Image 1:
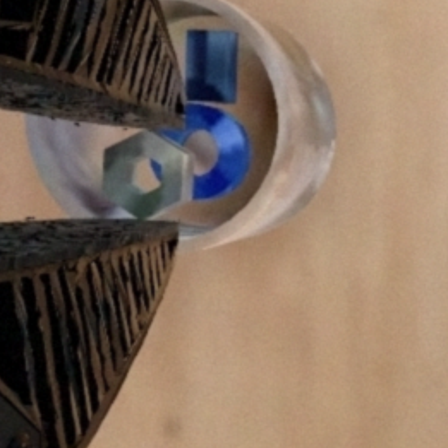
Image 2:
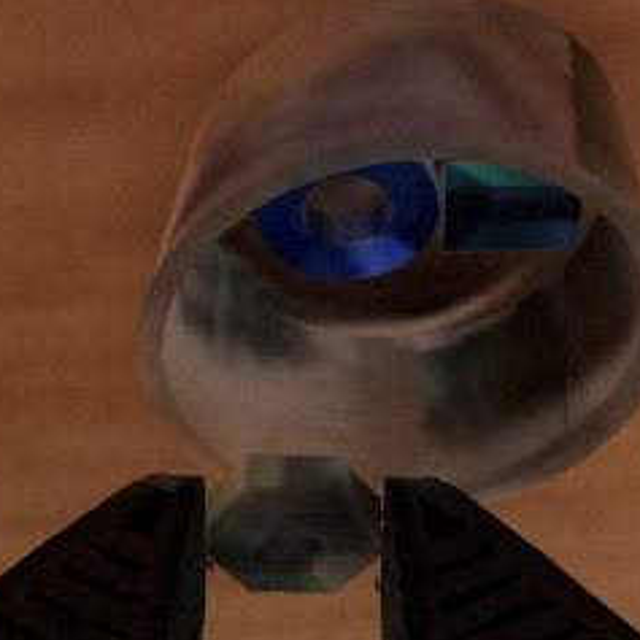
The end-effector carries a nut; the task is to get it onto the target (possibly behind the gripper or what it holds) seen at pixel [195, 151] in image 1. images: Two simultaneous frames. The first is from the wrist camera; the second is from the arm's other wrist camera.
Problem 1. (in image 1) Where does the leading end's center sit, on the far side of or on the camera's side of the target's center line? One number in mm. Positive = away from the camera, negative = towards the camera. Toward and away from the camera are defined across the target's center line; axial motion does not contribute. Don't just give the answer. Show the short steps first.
Image 1: leading end at (154, 175), target at (195, 151)
Image 2: leading end at (293, 497), target at (347, 212)
Let g be the gap along the axis, d the offset away from image 1's camera, and s the offset downward in image 1
s ≈ 4.3 mm
In image 1 it looks 5.1 mm out along the axis: 0.39 g + 0.92 d - 0.02 s = 5.1
In image 2 it looks 21.2 mm out along the axis: 0.65 g - 0.76 d - 0.08 s = 21.2
Solving: g = 26.6 mm, d = -5.6 mm
So: -5.6

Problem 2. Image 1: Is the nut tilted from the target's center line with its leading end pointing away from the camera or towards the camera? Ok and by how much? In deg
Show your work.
If it were straight, the nut would be seen about 24° from end-on
It's seen about 19° from end-on
Its tail end leans 24 - 19 = 5° towards the camera, so its leading end points away from the camera
So: Away, 5°

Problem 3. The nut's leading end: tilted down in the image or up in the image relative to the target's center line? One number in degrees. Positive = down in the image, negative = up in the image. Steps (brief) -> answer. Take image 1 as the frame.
Leading end at (154, 175)
10 mm back along its center line: (129, 174)
If it were straight, that would be at (123, 172)
The difference has a component of 1.2 px down in the image
At about 7.19 px/mm, that's 1.2 / 7.19 = 0.2 mm
Its tail end leans asin(0.2 / 10) = 1° that way, so its leading end points up in the image
So: -1
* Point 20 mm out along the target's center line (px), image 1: (141, 144)
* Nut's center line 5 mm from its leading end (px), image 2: (292, 554)
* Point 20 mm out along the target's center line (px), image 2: (354, 384)
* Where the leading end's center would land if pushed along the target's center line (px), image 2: (294, 259)
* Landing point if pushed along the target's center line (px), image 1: (224, 181)
